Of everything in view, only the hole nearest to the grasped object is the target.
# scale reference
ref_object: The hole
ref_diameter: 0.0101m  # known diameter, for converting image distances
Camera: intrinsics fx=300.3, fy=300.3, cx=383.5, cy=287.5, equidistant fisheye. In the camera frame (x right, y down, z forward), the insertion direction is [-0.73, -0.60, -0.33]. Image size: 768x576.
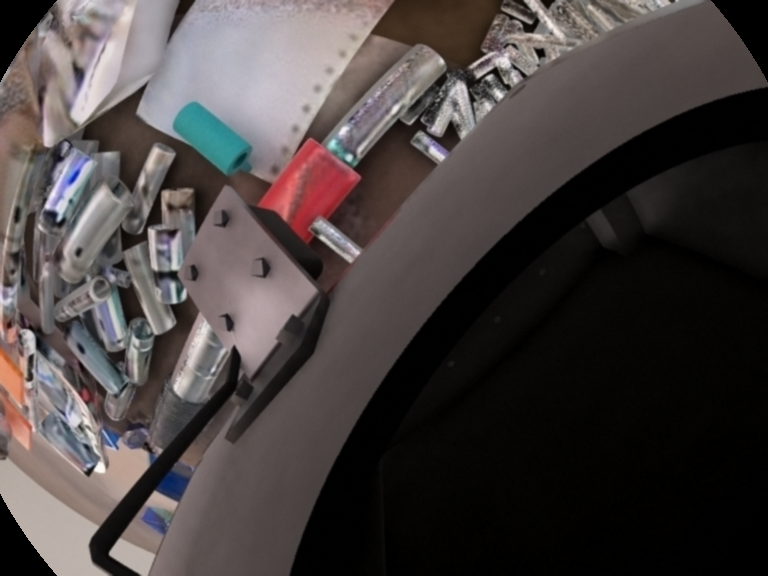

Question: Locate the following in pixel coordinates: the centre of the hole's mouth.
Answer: (239, 160)

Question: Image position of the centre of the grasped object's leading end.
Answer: (313, 222)

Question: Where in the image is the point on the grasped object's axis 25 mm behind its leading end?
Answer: (353, 254)

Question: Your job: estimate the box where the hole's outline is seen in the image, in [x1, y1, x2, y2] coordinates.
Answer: [232, 152, 246, 169]

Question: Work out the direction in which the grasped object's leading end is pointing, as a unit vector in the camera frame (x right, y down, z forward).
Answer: [-0.73, -0.58, -0.35]

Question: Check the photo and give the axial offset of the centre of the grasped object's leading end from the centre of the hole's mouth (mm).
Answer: 46.8 mm

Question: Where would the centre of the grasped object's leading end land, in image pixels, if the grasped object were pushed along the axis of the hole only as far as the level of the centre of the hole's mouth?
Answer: (240, 161)

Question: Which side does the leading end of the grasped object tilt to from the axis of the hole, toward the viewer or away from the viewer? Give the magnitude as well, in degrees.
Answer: Toward, 1°

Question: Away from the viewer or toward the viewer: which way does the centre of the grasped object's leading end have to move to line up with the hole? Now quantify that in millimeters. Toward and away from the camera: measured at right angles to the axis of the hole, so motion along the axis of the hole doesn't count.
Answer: Toward, 2.2 mm

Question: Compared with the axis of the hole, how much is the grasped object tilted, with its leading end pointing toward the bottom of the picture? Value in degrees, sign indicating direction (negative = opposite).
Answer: 1
